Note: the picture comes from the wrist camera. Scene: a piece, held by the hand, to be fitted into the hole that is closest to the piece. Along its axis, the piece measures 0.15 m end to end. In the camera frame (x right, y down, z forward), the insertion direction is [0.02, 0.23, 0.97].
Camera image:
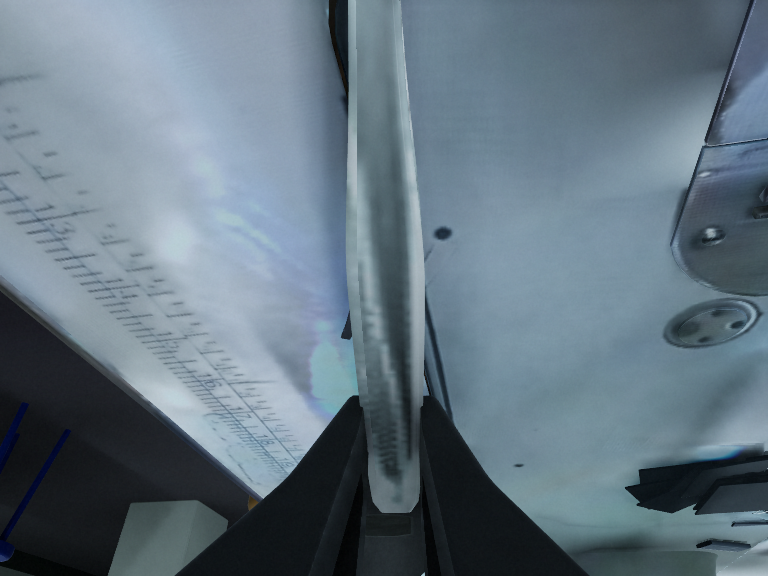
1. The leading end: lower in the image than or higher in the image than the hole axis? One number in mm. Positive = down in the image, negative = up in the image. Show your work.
Leading end at (395, 506), hole at (384, 525)
Gap along the axis ≈ 3.9 mm
Pushed straight in, it lands at (395, 503)
Its miss has a component of 22.4 px up in the image
Scale that way ≈ 4.29 px/mm
Offset = 22.4 / 4.29 = 5.2 mm
=> -5.2

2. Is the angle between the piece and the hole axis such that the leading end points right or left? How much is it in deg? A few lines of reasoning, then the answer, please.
Leading end at (395, 506)
50 mm back along its center line: (391, 377)
If it were straight, that would be at (394, 566)
The difference has a component of 2.9 px left
At about 6.07 px/mm, that's 2.9 / 6.07 = 0.5 mm
Its back end leans asin(0.5 / 50) = 1° that way, so its leading end points right
=> 1° right

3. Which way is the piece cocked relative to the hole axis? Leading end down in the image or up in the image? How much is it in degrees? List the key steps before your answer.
Leading end at (395, 506)
50 mm back along its center line: (391, 377)
If it were straight, that would be at (394, 566)
The difference has a component of 181.5 px up in the image
At about 6.38 px/mm, that's 181.5 / 6.38 = 28.4 mm
Its back end leans asin(28.4 / 50) = 35° that way, so its leading end points down in the image
=> 35° down

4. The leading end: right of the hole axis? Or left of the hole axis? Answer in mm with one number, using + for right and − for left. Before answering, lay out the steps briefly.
Leading end at (395, 506), hole at (384, 525)
Gap along the axis ≈ 3.9 mm
Pushed straight in, it lands at (395, 503)
Its miss has a component of 11.0 px right
Scale that way ≈ 4.0 px/mm
Offset = 11.0 / 4.0 = 2.8 mm
=> +2.8
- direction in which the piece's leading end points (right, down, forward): [0.03, 0.74, 0.67]
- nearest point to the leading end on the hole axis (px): (384, 529)
